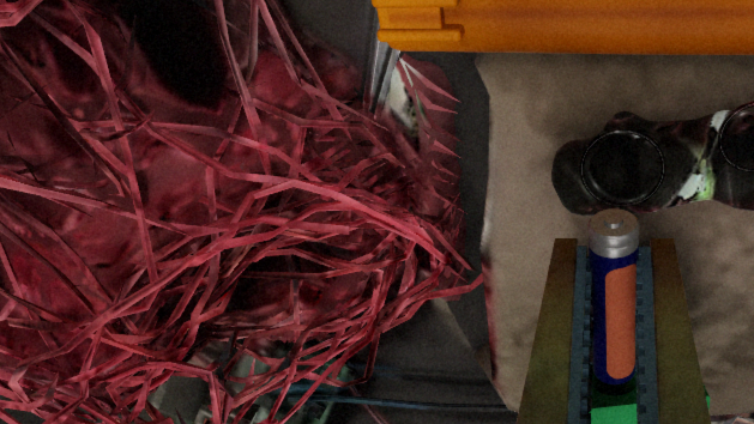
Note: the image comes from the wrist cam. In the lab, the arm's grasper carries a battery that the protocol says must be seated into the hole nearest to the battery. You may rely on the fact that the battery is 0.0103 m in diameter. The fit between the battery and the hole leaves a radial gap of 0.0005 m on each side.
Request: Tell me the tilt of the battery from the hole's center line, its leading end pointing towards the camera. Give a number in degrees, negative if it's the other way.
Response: -9

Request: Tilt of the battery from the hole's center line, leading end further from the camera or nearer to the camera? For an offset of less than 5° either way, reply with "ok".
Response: further

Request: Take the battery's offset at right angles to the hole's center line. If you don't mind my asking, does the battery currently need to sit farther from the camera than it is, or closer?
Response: farther

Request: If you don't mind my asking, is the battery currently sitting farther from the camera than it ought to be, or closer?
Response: closer
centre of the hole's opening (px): [614, 380]
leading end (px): [614, 369]
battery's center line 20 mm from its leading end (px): [614, 308]
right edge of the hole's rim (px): [637, 381]
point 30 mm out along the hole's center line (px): [616, 275]
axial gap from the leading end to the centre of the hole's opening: 5.0 mm
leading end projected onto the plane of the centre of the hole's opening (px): [614, 386]
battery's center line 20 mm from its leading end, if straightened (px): [616, 299]
